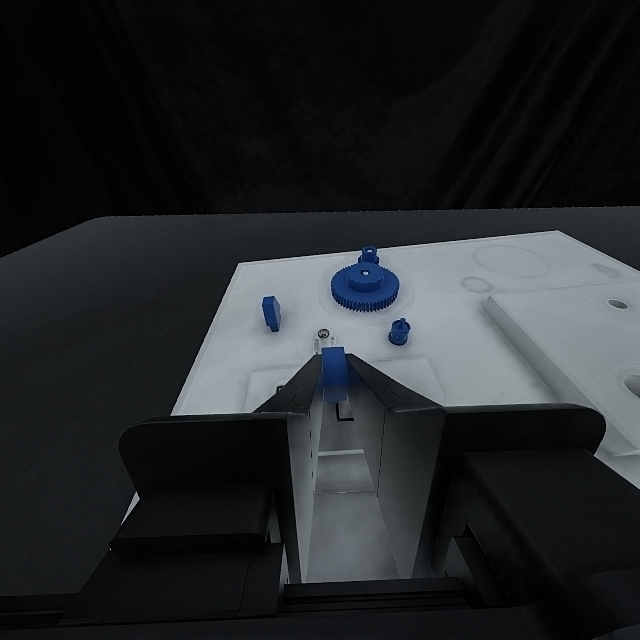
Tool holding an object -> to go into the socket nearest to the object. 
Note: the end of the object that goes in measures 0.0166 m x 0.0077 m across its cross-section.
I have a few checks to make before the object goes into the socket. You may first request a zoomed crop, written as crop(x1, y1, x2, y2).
crop(280, 340, 380, 440)
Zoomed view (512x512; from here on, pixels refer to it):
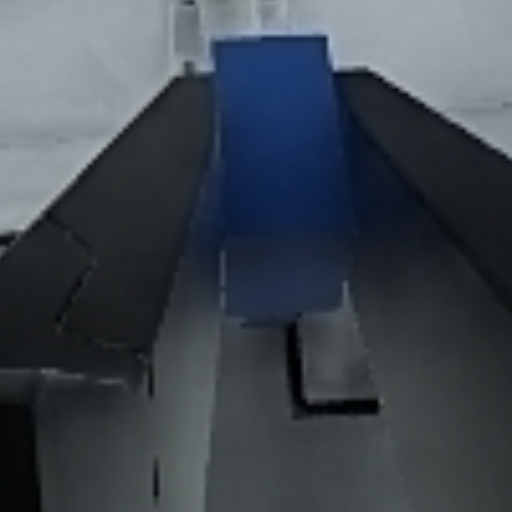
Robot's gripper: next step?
Swing the object's back end 5° left, pivoting on its leading end. Shift the object 8.0 mm right and 4.2 mm towards the camera. Then slide it straight in.
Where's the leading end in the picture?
[269, 251]
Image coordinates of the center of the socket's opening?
[343, 306]
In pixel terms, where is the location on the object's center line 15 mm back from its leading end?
[274, 187]
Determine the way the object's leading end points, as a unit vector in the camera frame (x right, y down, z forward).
[0.01, 0.68, 0.73]
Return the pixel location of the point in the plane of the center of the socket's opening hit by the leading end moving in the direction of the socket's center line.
[272, 271]
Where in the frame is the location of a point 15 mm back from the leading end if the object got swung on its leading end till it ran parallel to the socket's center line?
[263, 185]
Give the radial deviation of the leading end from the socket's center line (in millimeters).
9.0
